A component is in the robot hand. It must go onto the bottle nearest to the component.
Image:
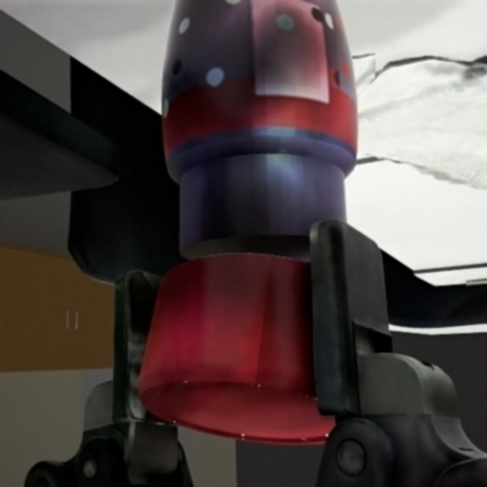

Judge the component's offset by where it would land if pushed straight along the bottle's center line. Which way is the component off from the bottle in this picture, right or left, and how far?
Left, 1 mm
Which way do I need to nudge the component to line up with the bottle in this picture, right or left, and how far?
Right, 1 mm
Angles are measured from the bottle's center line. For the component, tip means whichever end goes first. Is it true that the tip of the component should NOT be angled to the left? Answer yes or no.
no
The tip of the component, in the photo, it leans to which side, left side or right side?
right
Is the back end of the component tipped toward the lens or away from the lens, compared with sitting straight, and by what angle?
Toward the lens, 19°
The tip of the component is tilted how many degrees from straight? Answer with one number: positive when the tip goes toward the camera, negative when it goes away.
-19°
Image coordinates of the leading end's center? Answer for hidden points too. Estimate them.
(261, 305)
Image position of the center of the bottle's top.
(264, 253)
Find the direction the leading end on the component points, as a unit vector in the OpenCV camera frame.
[0.13, -0.86, 0.50]
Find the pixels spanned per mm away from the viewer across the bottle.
0.7
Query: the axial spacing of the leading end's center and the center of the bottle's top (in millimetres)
13
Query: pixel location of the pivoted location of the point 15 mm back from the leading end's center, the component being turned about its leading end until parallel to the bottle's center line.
(264, 368)
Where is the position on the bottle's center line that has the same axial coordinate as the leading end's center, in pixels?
(266, 305)
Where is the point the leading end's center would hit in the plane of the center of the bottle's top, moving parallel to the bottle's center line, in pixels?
(259, 253)
